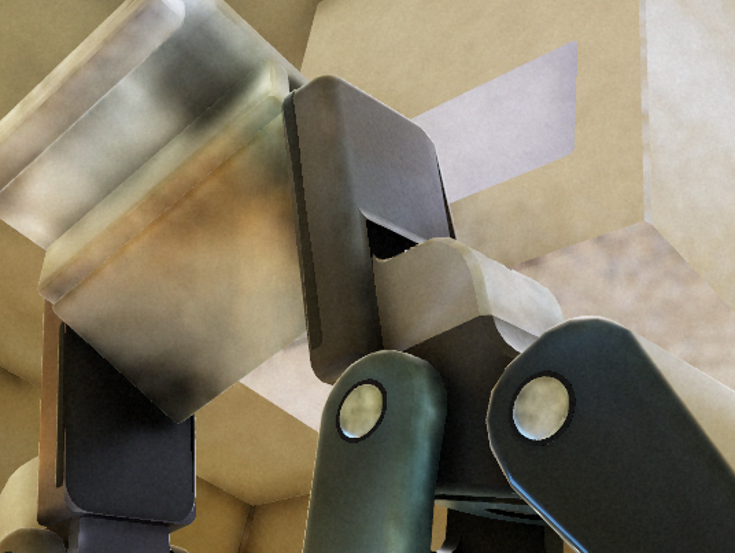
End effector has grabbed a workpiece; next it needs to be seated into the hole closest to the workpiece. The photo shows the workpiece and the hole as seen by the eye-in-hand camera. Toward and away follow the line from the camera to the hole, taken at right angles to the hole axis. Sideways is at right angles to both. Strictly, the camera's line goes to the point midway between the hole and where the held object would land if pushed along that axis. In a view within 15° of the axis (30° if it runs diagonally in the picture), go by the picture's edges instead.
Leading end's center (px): (291, 297)
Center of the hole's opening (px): (440, 153)
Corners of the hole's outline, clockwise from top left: (338, 154), (577, 38), (574, 152), (316, 257)
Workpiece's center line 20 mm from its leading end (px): (184, 213)
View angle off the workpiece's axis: 60.2°
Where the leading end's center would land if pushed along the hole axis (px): (321, 319)
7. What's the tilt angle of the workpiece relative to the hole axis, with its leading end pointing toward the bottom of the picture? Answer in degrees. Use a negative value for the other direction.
1.4
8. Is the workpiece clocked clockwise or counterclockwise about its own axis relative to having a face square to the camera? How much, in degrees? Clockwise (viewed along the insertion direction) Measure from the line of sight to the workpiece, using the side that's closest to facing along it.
28.9° clockwise
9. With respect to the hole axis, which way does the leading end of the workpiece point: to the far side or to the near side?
Near side
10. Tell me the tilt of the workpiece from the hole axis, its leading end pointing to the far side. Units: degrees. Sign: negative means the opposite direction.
-2.5
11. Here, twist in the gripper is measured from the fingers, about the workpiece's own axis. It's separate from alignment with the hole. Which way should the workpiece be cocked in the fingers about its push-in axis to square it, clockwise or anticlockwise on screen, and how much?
clockwise, 12.5°
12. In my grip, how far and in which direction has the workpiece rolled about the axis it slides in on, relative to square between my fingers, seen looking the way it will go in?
12.5° counterclockwise
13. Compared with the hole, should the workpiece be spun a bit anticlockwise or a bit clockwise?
clockwise
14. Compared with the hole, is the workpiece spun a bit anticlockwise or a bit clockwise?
anticlockwise
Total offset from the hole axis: 29.0 mm
